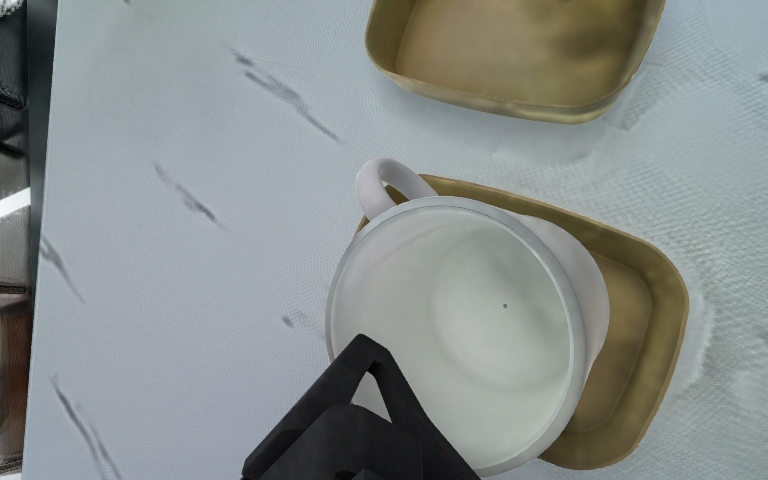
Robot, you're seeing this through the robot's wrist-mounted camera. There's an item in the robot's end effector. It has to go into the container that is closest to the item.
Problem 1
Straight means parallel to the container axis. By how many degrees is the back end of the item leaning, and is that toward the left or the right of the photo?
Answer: 8.6°, toward the left.
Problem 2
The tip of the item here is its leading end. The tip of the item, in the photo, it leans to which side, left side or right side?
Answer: right
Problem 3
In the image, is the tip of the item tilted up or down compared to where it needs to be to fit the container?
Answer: up
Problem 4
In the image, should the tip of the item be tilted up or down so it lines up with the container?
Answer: down
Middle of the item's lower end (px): x=509, y=304
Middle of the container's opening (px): x=485, y=305
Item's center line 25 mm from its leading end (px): x=494, y=310
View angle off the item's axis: 15.8°
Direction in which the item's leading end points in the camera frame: [0.49, 0.01, 0.87]
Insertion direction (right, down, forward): [0.36, 0.16, 0.92]
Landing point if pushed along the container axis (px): x=512, y=305
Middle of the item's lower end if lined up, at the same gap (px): x=481, y=304
